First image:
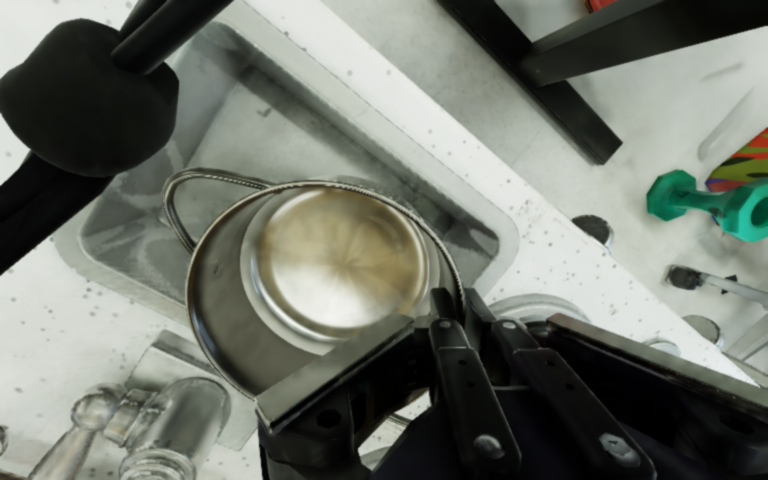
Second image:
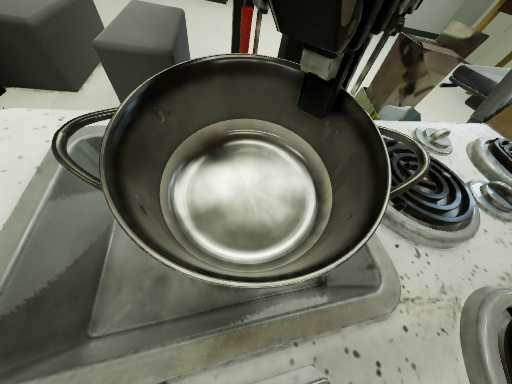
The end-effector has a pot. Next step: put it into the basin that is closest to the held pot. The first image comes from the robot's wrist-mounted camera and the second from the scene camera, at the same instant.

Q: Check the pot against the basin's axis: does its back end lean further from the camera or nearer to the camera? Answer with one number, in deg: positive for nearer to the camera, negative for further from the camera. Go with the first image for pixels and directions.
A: -4
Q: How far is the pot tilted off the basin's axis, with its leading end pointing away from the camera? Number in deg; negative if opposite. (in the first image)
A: -4
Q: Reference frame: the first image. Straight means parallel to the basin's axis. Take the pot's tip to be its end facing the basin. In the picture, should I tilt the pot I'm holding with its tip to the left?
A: Yes
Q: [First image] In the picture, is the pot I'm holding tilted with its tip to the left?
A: No
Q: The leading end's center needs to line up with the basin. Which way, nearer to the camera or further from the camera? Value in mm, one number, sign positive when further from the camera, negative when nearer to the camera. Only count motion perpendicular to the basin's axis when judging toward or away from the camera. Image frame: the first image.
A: -7.7
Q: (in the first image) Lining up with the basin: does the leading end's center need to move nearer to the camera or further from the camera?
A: nearer
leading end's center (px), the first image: [343, 265]
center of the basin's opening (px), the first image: [307, 244]
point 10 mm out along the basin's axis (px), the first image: [306, 249]
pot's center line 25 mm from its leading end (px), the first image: [337, 283]
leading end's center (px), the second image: [248, 190]
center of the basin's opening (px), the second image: [216, 204]
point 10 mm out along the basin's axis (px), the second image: [216, 197]
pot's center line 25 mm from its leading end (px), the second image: [250, 173]
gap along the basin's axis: 10.4 mm
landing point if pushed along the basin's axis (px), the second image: [246, 197]
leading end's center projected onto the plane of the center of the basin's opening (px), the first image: [342, 259]
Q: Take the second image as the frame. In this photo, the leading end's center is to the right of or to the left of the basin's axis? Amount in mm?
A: right, 23.4 mm
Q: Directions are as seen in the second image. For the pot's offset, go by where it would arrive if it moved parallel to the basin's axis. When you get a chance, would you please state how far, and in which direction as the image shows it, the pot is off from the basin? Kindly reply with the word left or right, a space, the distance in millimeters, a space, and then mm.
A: right 23.4 mm
